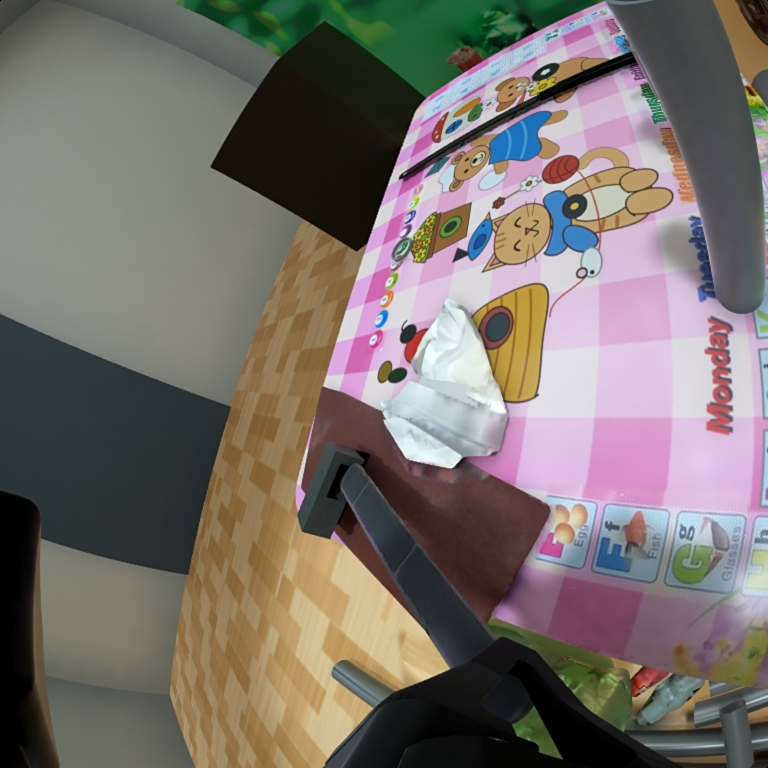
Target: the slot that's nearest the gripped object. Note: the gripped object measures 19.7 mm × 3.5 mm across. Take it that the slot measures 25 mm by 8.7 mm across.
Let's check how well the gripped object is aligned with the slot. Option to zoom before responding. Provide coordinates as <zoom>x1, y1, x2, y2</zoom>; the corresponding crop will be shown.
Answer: <zoom>290, 420, 400, 530</zoom>
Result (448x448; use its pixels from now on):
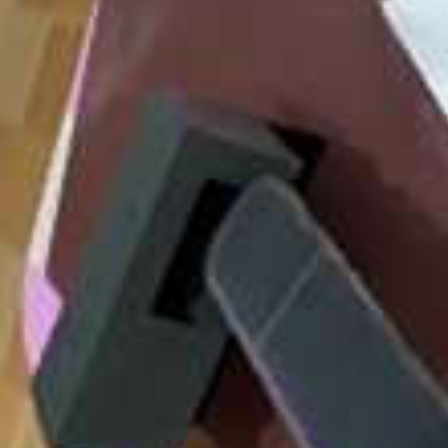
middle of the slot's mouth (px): x=201, y=253
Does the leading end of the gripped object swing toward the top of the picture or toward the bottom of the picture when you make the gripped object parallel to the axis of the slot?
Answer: down
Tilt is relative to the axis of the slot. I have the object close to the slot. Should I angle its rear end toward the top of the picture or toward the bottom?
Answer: Top
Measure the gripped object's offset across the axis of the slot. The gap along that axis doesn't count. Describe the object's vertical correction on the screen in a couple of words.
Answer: Move it down
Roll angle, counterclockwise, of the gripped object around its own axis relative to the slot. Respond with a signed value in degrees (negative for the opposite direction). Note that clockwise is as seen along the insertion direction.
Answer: -10
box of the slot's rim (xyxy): [148, 176, 255, 328]
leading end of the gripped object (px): x=237, y=214
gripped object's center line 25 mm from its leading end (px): x=281, y=284
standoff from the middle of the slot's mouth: 0.09 cm
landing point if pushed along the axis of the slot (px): x=235, y=212
